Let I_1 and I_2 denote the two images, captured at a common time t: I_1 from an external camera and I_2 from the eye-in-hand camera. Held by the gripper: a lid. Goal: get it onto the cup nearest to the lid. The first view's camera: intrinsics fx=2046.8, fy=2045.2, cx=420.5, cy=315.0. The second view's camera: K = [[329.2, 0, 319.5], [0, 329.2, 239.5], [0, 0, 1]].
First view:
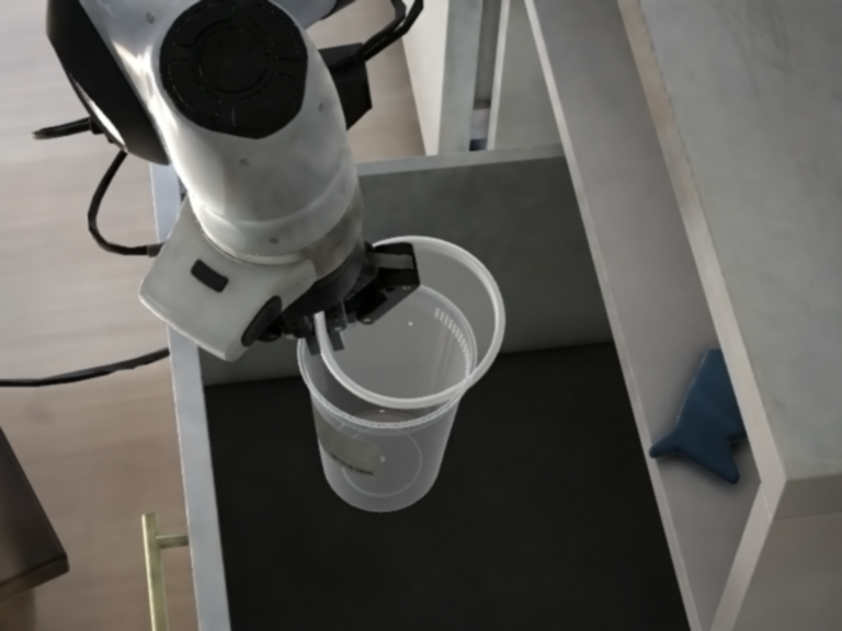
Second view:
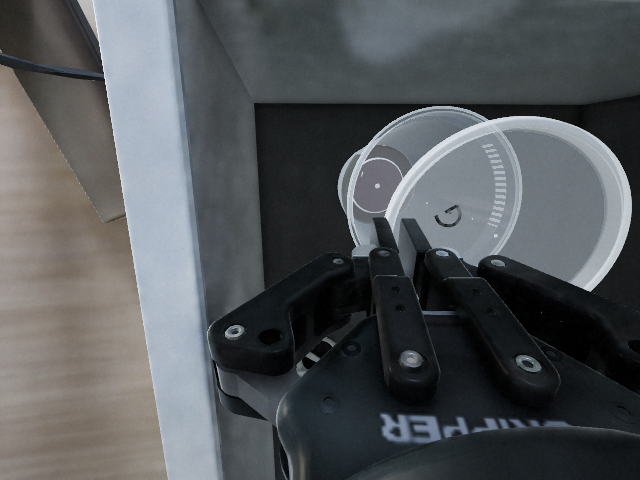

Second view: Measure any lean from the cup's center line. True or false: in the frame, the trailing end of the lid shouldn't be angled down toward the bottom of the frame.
True
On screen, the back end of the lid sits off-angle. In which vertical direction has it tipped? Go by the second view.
Down
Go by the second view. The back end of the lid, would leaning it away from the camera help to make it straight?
Yes
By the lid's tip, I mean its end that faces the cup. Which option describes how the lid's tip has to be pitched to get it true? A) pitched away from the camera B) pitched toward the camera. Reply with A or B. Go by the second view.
B
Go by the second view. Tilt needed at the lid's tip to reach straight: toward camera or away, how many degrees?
Toward, 5°
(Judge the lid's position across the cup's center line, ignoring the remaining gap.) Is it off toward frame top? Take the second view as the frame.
No
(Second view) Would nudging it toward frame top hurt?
No
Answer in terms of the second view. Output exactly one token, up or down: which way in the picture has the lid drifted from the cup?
down
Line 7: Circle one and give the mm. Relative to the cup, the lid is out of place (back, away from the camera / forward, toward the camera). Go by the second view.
Back, away from the camera, 15 mm
